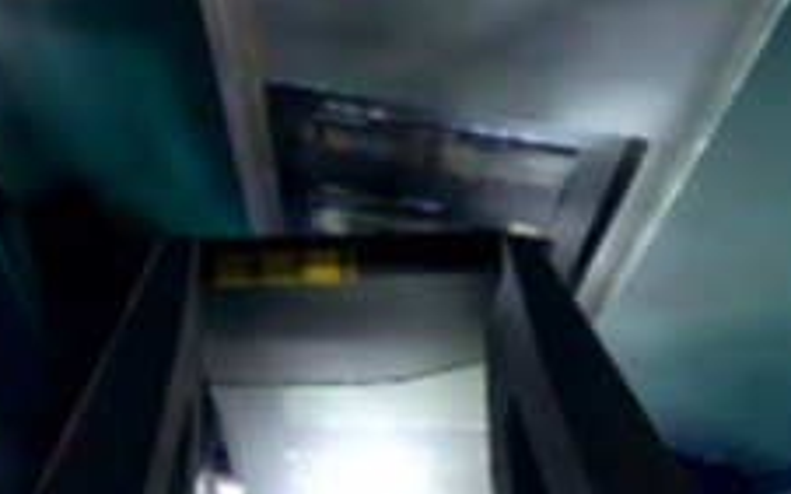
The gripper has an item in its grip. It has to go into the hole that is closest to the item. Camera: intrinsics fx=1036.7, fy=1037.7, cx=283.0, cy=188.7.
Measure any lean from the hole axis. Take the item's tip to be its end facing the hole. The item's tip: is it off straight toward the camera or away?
Away, by 12°.
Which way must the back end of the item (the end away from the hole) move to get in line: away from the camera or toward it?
Away from the camera
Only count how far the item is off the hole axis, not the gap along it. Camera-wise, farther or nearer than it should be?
Farther
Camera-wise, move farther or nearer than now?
Nearer
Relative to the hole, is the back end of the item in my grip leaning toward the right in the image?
Yes
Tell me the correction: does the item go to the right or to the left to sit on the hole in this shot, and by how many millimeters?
To the right, 7.1 millimeters
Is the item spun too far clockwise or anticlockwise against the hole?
anticlockwise
